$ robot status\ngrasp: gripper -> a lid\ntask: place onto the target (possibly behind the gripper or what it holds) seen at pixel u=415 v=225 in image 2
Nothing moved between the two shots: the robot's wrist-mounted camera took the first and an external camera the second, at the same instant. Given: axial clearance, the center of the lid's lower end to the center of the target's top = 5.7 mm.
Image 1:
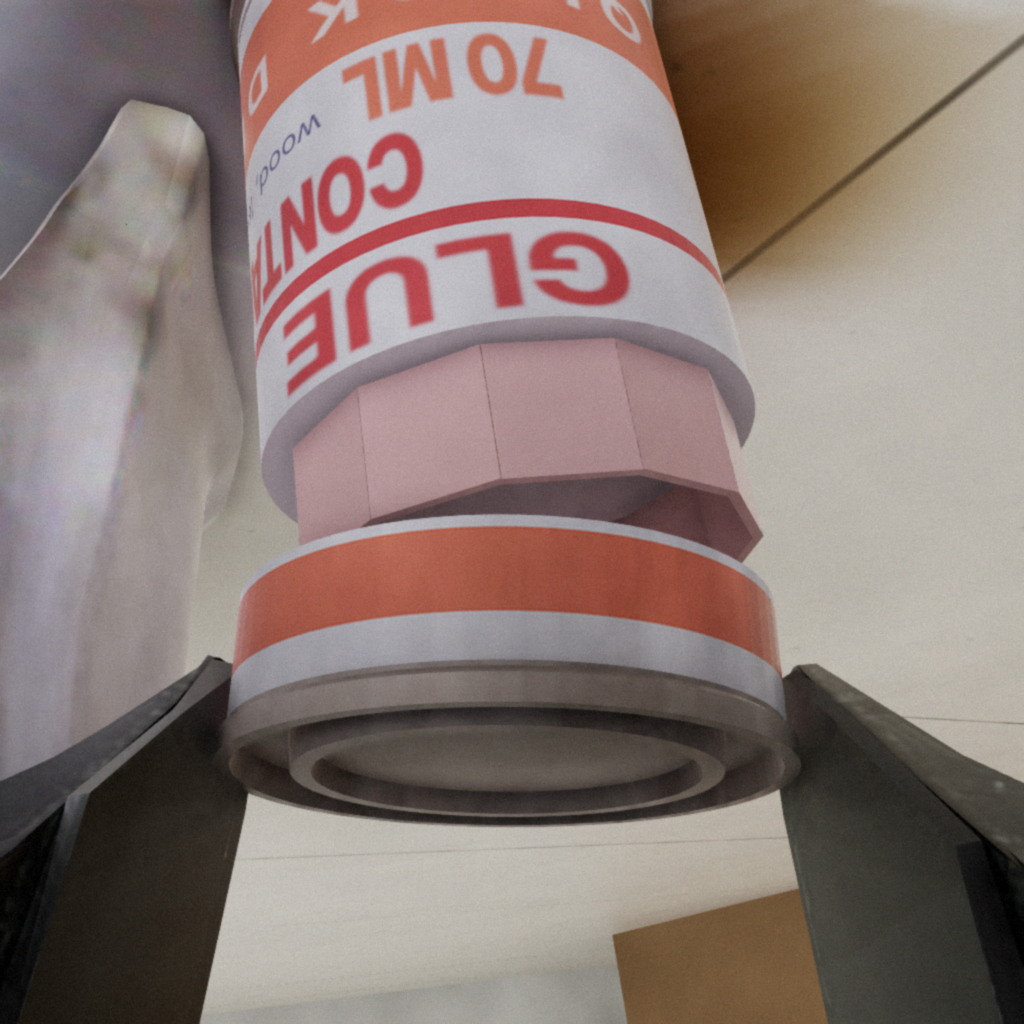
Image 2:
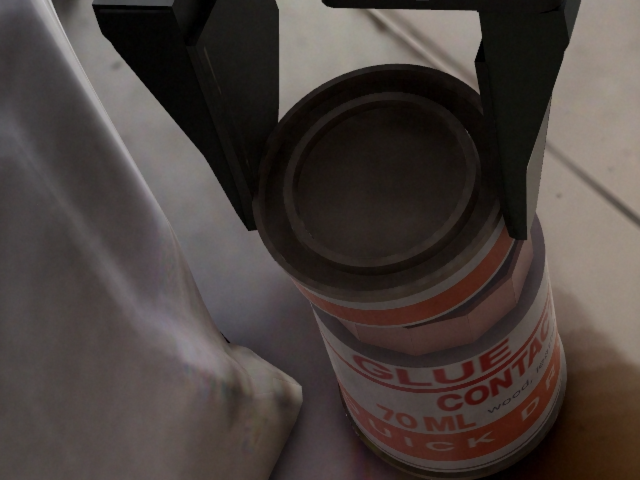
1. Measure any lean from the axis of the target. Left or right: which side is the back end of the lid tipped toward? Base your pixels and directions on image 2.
Left
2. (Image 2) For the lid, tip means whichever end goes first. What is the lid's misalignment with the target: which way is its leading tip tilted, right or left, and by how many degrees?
Right, 8 degrees
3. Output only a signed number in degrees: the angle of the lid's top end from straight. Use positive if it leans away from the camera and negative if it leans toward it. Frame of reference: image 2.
3
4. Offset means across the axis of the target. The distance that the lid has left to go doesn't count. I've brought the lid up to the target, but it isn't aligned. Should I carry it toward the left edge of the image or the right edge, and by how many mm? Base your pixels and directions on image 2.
The right edge, 3.7 mm
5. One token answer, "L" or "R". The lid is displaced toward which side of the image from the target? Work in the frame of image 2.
L
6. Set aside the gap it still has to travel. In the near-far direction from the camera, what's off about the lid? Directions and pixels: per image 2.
It's too far from the camera.
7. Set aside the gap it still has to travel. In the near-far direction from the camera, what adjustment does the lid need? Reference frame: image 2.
Move it nearer the camera.
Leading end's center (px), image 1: (508, 623)
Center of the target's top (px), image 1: (532, 579)
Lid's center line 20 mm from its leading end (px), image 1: (508, 778)
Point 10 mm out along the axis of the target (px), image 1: (544, 650)
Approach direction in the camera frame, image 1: [-0.14, -0.90, 0.42]
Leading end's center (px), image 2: (398, 214)
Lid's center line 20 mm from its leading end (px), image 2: (378, 177)
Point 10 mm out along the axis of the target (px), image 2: (411, 208)
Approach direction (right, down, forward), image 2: [0.14, 0.46, 0.88]
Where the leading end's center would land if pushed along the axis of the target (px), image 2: (400, 223)
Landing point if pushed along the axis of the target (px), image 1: (502, 582)
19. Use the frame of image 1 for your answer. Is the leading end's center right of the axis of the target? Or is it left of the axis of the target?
Left
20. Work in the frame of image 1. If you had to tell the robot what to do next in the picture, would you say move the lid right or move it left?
I'd say move it right.
